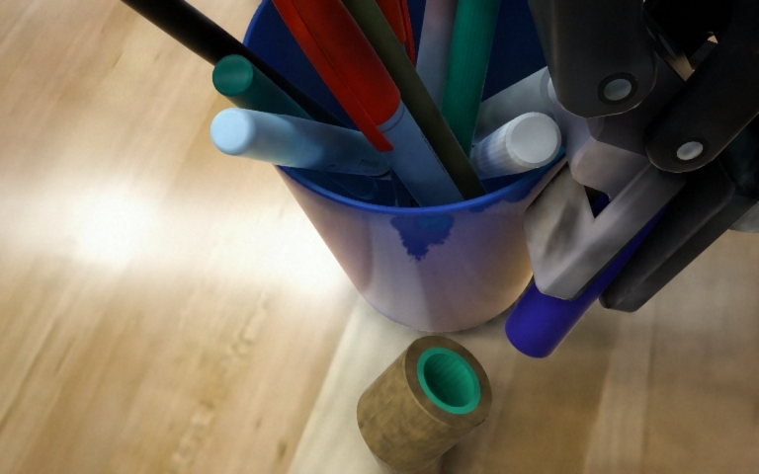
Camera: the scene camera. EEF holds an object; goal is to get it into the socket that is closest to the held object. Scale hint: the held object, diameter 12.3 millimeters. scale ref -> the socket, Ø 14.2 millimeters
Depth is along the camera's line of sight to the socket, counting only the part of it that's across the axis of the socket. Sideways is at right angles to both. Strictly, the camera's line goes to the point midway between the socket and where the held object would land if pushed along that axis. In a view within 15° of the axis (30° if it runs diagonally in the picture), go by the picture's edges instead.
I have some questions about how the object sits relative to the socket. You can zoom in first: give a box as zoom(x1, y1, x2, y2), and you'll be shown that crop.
zoom(380, 250, 600, 470)
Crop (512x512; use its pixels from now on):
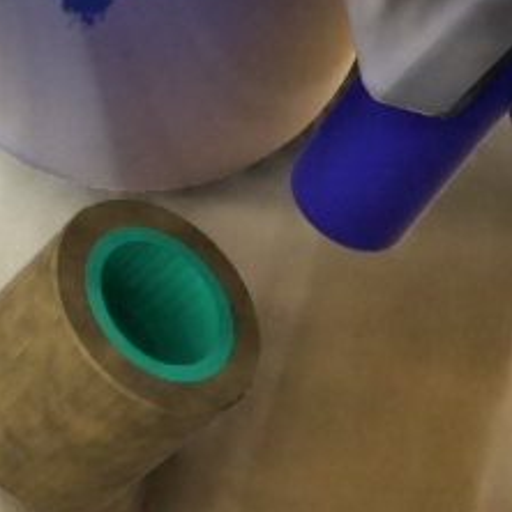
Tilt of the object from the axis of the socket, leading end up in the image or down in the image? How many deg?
down, 9°
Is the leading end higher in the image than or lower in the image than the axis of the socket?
lower
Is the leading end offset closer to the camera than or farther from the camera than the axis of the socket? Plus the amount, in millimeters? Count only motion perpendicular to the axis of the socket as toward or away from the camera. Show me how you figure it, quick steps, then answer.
Leading end at (345, 202), socket at (160, 302)
Gap along the axis ≈ 24.2 mm
Pushed straight in, it lands at (204, 323)
Its miss has a component of 19.0 px farther from the camera
Scale that way ≈ 6.82 px/mm
Offset = 19.0 / 6.82 = 2.8 mm
So: farther, 2.8 mm
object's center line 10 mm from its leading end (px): (398, 134)
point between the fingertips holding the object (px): (450, 32)
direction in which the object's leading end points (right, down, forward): [-0.37, 0.70, 0.62]
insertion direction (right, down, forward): [-0.48, 0.59, 0.65]
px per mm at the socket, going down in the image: 10.0
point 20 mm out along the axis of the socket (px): (272, 201)
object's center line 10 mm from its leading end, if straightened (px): (410, 146)
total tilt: 9°
